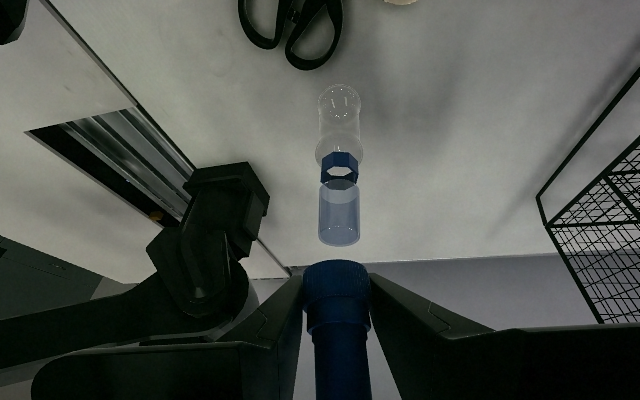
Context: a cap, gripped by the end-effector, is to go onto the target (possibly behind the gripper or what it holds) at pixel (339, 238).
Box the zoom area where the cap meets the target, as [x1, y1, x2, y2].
[180, 90, 490, 400]
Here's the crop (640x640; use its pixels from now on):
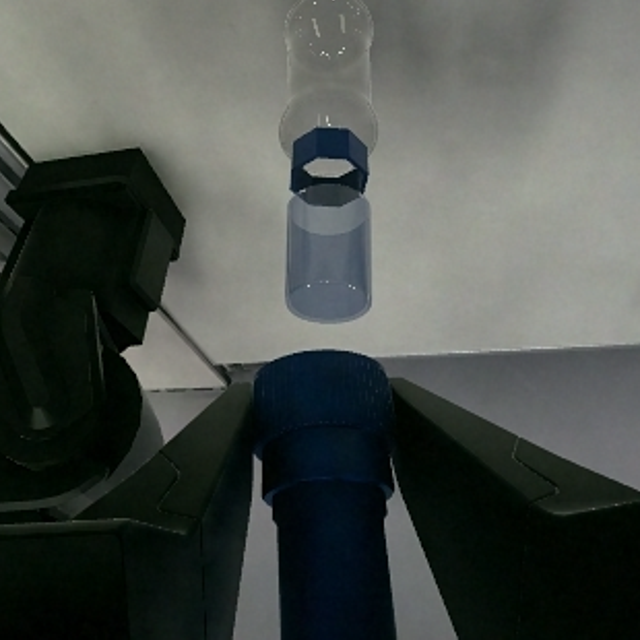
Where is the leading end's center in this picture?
[319, 381]
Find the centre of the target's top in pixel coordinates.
[328, 305]
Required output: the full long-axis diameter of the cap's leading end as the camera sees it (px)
135
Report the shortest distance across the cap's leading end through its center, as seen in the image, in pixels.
61
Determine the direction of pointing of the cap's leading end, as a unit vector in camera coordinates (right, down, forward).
[-0.03, -0.74, 0.67]
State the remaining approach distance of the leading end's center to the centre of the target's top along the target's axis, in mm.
19.5 mm
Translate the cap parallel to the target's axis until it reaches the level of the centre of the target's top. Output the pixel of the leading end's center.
[320, 298]
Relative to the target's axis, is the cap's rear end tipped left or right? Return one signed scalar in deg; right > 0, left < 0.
+5
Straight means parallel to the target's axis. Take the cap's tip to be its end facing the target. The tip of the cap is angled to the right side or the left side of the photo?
It is angled to the left side.
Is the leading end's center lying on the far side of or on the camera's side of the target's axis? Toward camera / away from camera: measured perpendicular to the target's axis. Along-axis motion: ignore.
Camera's side
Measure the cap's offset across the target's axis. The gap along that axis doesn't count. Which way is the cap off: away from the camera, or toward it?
toward
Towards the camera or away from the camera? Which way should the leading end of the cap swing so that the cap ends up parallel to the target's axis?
Towards
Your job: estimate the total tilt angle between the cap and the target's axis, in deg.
7
